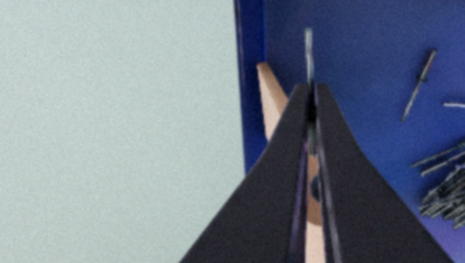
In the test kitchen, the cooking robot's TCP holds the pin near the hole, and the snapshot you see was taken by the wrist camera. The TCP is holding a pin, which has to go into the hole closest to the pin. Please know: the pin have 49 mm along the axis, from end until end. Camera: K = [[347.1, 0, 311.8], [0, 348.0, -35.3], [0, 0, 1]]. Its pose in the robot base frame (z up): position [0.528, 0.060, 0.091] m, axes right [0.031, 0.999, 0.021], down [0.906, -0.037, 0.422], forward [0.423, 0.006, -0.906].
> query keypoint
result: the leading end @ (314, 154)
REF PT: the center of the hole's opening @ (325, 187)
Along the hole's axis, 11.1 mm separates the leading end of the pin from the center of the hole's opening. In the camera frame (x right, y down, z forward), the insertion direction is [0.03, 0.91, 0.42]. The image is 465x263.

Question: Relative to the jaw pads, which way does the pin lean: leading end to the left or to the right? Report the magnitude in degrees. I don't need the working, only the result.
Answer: right, 1°
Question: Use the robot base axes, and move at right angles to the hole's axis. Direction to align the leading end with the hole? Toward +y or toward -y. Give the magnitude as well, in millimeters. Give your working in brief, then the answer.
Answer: Move to the right ≈ 3.2 mm, along [0.00, 1.00, 0.01]
Move further from the camera ≈ -3.7 mm, along [0.00, 0.01, -1.00]
y: 3.2 × 1.0 + -3.7 × 0.01 = 3.2 mm
So: +y, 3.2 mm
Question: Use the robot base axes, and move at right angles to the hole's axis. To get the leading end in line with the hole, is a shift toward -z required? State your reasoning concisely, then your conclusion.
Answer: Move to the right ≈ 3.2 mm, along [0.00, 1.00, 0.01]
Move further from the camera ≈ -3.7 mm, along [0.00, 0.01, -1.00]
z: 3.2 × 0.01 + -3.7 × -1.0 = 3.7 mm
So: no
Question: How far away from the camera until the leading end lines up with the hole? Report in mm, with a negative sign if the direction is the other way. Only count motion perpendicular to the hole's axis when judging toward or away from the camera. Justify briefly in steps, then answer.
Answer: Leading end at (314, 154), hole at (325, 187)
Gap along the axis ≈ 11.1 mm
Pushed straight in, it lands at (315, 176)
Its miss has a component of 11.1 px further from the camera
Scale that way ≈ 2.99 px/mm
Offset = 11.1 / 2.99 = 3.7 mm
So: -3.7
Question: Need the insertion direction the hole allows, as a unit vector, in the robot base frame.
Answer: [1.00, 0.00, 0.00]
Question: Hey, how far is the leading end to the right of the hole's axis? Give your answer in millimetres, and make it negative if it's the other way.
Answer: -3.2
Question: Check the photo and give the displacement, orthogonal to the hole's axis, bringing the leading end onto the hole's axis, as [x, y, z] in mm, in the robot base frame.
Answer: [0.0, 3.1, 3.7]
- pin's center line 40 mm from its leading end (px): (309, 54)
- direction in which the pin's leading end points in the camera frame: [0.04, 0.91, 0.42]
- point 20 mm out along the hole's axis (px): (324, 145)
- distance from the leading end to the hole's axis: 4.9 mm
